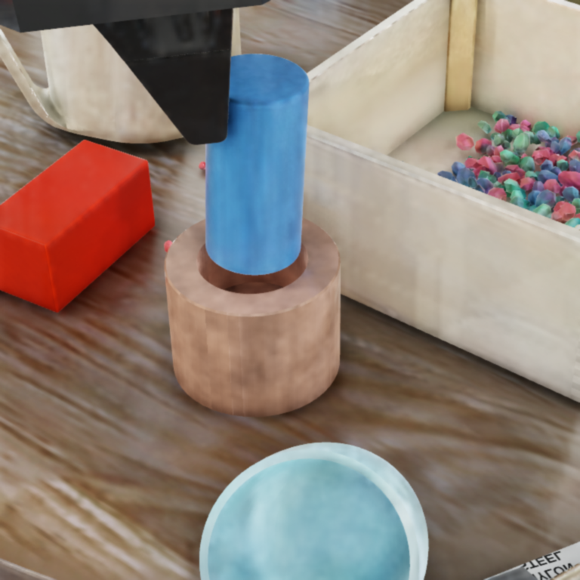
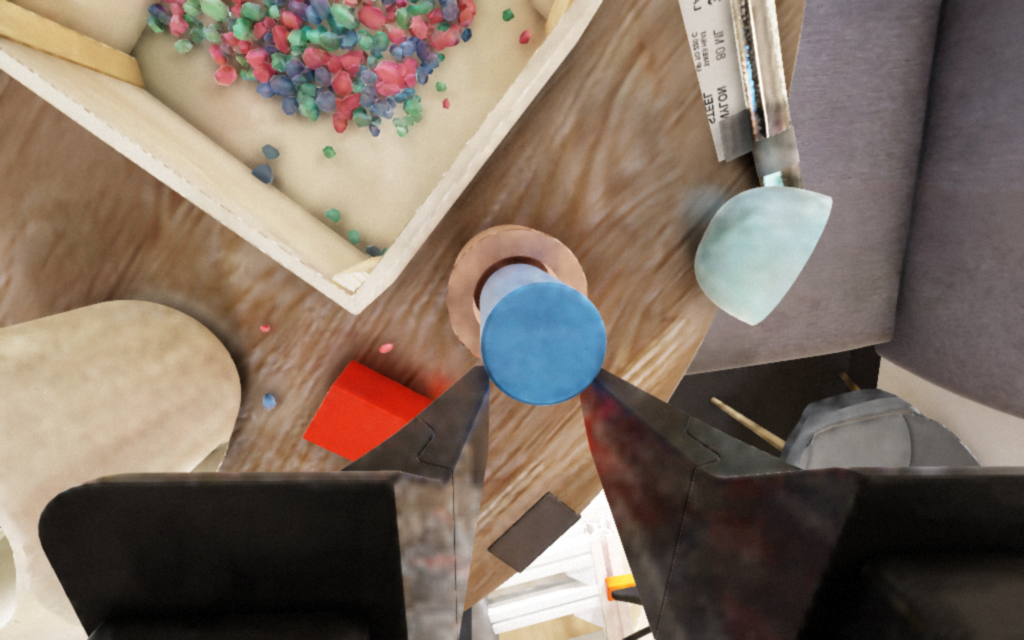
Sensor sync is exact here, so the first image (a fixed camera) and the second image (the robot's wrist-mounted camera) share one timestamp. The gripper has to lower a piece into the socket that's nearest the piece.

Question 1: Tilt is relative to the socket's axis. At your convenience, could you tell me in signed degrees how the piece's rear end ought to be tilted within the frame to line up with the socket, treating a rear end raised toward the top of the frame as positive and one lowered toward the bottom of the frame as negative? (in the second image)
-3°
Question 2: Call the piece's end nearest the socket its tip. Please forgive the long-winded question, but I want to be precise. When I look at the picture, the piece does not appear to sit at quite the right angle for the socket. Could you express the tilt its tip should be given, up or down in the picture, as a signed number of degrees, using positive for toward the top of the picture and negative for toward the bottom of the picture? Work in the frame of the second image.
+3°
